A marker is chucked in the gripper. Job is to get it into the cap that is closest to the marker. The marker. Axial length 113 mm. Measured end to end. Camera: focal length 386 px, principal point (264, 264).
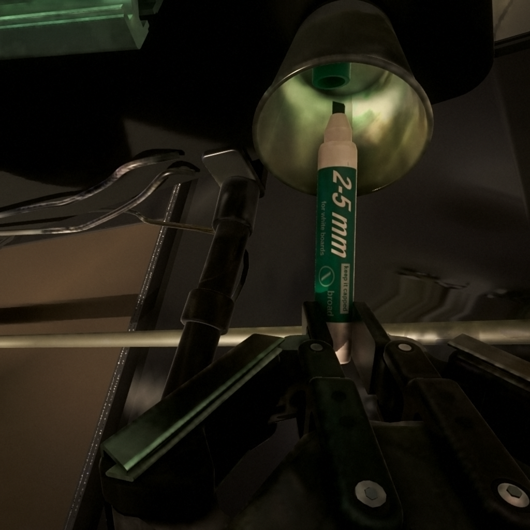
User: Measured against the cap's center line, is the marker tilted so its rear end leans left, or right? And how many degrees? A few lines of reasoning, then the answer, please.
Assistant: Leading end at (337, 101)
50 mm back along its center line: (334, 215)
If it were straight, that would be at (336, 216)
The difference has a component of 1.9 px left
At about 2.3 px/mm, that's 1.9 / 2.3 = 0.8 mm
Its rear end leans asin(0.8 / 50) = 1° that way, so its leading end points right
Final answer: Left, 1°

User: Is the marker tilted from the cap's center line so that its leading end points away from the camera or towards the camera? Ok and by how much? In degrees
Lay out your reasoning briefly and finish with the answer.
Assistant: If it were straight, the marker would be seen about 71° from end-on
It's seen about 66° from end-on
Its rear end leans 71 - 66 = 5° towards the camera, so its leading end points away from the camera
Final answer: Away, 5°
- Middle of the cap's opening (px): (330, 82)
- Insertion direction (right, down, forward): [0.00, -1.00, -0.07]
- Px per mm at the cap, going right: 2.3
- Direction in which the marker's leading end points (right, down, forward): [0.03, -1.00, 0.01]
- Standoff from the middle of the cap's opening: 8.7 mm
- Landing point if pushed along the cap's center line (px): (337, 80)
